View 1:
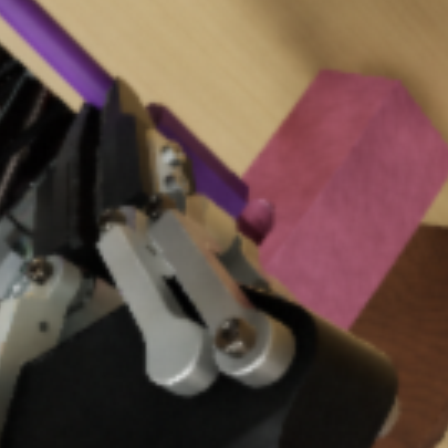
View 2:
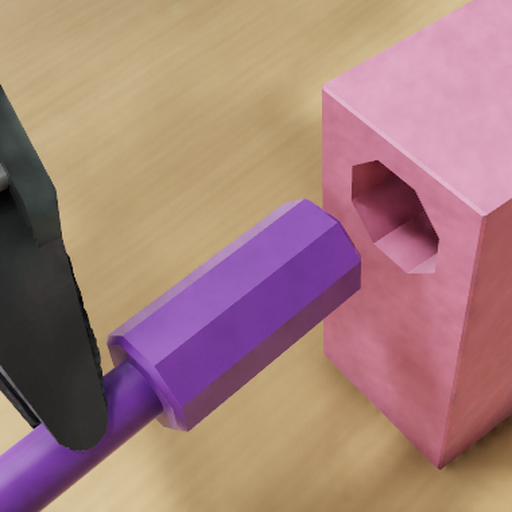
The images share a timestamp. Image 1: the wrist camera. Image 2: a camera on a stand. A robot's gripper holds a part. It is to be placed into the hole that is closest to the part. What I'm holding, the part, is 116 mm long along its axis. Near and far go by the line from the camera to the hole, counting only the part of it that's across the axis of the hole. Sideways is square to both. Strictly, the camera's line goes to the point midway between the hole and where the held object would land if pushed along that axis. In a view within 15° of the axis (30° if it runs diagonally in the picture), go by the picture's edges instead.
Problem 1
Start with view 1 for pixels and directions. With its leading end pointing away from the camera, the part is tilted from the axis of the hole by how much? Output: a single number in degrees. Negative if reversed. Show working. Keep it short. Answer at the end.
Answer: If it were straight, the part would be seen about 54° from end-on
It's seen about 60° from end-on
Its tail end leans 60 - 54 = 6° away from the camera, so its leading end points toward the camera
=> -6

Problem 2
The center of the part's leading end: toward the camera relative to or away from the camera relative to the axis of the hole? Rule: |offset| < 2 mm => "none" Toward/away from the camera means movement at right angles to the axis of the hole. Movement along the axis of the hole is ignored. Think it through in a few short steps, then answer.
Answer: View 1: leading end at [226, 210], hole at [244, 228]
View 2: leading end at [326, 242], hole at [392, 218]
Let g be the gap along the axis, d the offset away from view 1's camera, and s the offset to the right in view 1
s ≈ 0.4 mm
In view 1 it looks 7.8 mm out along the axis: 0.79 g + 0.61 d = 7.8
In view 2 it looks -2.8 mm across the axis (down is positive): 0.93 d + 0.36 s = -2.8
Solving: g = 12.3 mm, d = -3.2 mm
=> Toward
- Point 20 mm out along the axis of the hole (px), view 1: [206, 192]
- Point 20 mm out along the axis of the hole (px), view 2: [302, 276]
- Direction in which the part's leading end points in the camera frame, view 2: [0.73, -0.56, 0.40]
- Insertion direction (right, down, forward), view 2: [0.79, -0.49, 0.37]
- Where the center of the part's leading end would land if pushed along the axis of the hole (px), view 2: [380, 207]
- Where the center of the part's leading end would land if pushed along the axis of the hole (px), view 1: [250, 231]

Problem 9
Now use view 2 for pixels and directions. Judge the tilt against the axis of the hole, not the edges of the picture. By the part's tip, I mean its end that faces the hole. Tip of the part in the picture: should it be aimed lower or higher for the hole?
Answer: lower

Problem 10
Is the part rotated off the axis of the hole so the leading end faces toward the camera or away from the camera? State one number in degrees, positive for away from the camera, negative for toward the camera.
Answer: 2
